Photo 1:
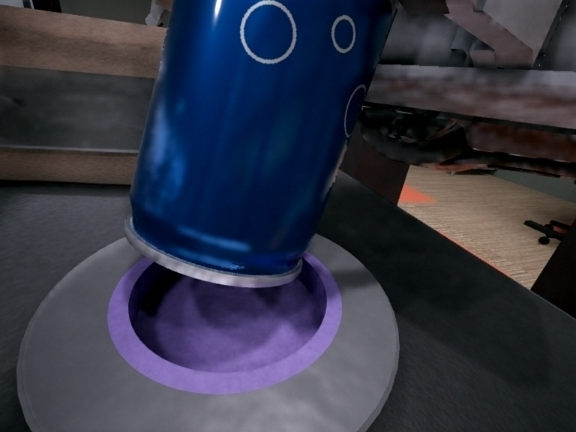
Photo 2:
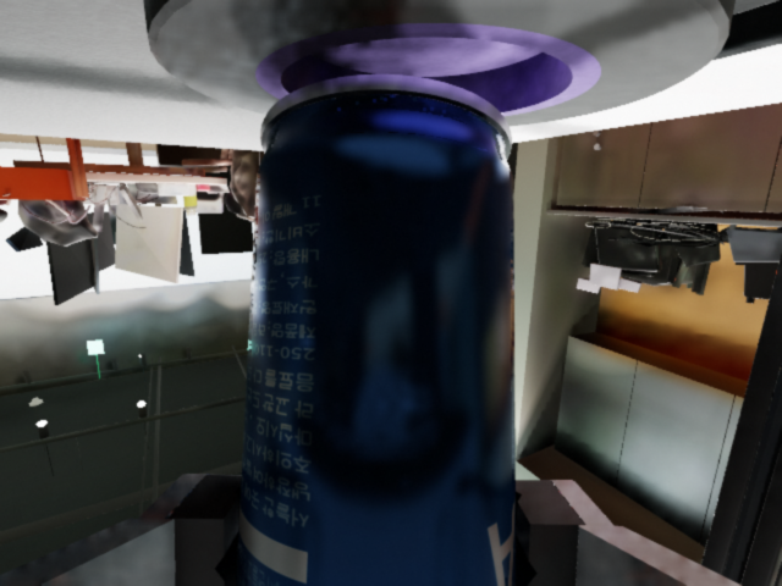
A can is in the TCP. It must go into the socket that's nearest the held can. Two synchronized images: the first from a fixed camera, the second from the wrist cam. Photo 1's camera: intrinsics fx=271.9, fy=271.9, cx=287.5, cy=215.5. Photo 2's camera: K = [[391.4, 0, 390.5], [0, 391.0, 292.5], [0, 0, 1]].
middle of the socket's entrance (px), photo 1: [234, 284]
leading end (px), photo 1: [220, 243]
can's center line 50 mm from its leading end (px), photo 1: [270, 75]
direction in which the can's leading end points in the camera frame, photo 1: [-0.32, 0.93, 0.18]
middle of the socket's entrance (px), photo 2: [422, 92]
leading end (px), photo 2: [386, 149]
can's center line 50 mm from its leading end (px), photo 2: [381, 383]
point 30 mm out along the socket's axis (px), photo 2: [418, 236]
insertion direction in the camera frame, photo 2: [0.01, -0.97, -0.24]
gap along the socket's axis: 11 mm
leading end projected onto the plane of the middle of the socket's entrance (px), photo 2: [387, 92]
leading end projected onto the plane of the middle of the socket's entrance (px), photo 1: [219, 272]
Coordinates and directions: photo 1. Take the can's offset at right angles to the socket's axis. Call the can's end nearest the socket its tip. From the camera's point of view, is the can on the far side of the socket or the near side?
The far side
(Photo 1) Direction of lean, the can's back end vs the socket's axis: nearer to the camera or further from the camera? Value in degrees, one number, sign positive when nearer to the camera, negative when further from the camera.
-12
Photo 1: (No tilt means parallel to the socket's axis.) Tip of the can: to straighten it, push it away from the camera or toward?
Away
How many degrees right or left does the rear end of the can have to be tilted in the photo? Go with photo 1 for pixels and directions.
14° left.
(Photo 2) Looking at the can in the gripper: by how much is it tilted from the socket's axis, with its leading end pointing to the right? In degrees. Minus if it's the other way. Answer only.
0
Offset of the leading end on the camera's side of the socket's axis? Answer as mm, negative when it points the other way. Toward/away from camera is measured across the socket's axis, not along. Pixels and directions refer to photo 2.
0
